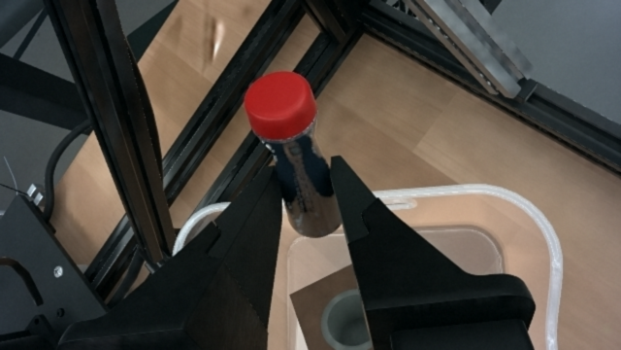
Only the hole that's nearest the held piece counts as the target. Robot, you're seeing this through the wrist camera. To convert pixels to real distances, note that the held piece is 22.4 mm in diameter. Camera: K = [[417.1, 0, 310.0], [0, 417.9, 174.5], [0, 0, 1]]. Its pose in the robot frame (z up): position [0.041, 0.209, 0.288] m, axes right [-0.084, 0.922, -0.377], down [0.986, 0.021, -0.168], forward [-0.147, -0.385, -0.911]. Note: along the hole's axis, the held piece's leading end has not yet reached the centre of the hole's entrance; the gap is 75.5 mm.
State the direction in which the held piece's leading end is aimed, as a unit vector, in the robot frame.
[0.41, -0.13, -0.90]
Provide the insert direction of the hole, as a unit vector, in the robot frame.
[0.59, 0.06, -0.80]
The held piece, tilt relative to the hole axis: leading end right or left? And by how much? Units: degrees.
Left, 2 deg
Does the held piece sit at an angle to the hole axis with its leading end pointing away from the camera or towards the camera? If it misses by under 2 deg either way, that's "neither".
Away
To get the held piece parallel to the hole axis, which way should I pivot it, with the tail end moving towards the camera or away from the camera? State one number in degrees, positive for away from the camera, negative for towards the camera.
+16
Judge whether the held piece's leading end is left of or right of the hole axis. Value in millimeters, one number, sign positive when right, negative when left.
+5
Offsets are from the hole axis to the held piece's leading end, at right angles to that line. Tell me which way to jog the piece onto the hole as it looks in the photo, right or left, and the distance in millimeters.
Left, 5 millimeters
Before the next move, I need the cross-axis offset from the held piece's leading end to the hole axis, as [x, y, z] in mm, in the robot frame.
[2.7, -4.2, 1.6]
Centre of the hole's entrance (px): (353, 319)
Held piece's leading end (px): (317, 212)
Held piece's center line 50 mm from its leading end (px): (287, 125)
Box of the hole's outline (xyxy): [327, 294, 381, 346]
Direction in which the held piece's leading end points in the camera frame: [0.18, 0.56, 0.81]
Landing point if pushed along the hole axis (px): (363, 314)
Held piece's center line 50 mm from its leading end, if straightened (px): (267, 102)
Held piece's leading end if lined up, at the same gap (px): (304, 218)
